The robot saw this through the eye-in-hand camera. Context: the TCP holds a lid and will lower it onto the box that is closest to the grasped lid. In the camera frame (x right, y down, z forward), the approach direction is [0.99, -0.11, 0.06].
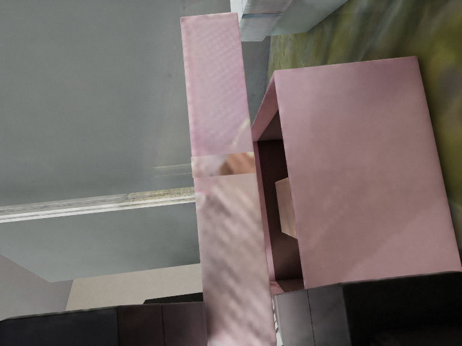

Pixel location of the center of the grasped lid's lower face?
(248, 179)
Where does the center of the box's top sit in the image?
(266, 211)
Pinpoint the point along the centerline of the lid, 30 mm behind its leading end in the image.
(208, 184)
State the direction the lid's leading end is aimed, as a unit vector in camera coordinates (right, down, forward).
[0.99, -0.11, -0.01]
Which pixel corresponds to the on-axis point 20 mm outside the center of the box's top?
(239, 214)
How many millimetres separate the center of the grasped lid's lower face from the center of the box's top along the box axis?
10.6 mm
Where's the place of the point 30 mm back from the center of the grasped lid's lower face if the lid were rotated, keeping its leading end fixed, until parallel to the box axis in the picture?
(207, 184)
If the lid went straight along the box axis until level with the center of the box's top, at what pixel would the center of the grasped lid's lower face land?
(262, 178)
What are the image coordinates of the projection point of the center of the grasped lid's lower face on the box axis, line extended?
(252, 213)
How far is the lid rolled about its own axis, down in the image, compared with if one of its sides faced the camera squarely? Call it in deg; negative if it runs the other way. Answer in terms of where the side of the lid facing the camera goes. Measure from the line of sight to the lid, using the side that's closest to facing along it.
-5.8
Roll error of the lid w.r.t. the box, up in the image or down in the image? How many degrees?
Up, 0.6°
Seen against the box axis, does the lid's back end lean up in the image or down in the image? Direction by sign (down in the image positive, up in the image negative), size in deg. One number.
-0.5
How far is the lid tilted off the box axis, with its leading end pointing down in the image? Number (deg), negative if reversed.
+0.5
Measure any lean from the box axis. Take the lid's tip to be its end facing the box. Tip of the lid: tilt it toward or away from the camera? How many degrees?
Away, 3.8°
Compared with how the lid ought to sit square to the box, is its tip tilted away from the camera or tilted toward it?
Toward it
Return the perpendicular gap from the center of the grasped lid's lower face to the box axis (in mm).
24.7 mm
